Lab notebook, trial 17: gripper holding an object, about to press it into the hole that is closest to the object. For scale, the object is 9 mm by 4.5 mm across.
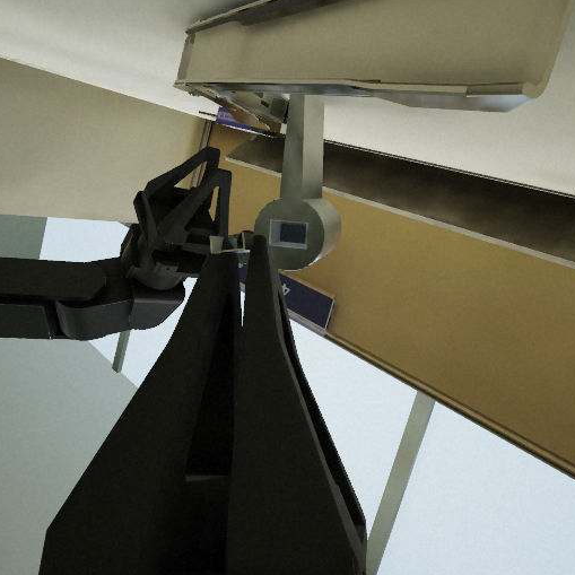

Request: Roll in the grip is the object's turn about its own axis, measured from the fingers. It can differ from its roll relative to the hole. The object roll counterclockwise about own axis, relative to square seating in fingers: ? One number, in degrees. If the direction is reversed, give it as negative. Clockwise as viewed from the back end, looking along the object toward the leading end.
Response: 1

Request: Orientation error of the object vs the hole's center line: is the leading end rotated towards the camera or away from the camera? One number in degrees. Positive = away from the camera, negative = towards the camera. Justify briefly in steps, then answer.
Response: If it were straight, the object would be seen about 22° from end-on
It's seen about 13° from end-on
Its back end leans 22 - 13 = 9° towards the camera, so its leading end points away from the camera
So: 9

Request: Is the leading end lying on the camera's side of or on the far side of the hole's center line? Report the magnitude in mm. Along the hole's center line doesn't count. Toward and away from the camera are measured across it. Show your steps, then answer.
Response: Leading end at (249, 244), hole at (288, 234)
Gap along the axis ≈ 35.6 mm
Pushed straight in, it lands at (283, 234)
Its miss has a component of 4.3 px away from the camera
Scale that way ≈ 2.54 px/mm
Offset = 4.3 / 2.54 = 1.7 mm
So: far side, 1.7 mm

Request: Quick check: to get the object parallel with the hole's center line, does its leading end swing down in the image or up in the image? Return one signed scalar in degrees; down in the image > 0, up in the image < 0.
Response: -5

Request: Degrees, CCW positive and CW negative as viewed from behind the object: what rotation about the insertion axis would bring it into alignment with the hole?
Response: -11°

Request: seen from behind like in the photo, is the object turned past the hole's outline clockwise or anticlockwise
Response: anticlockwise
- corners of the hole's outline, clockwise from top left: (271, 220), (306, 223), (305, 248), (270, 244)
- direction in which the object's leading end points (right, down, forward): [0.20, 0.08, 0.98]
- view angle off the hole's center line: 17°
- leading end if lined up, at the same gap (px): (255, 244)
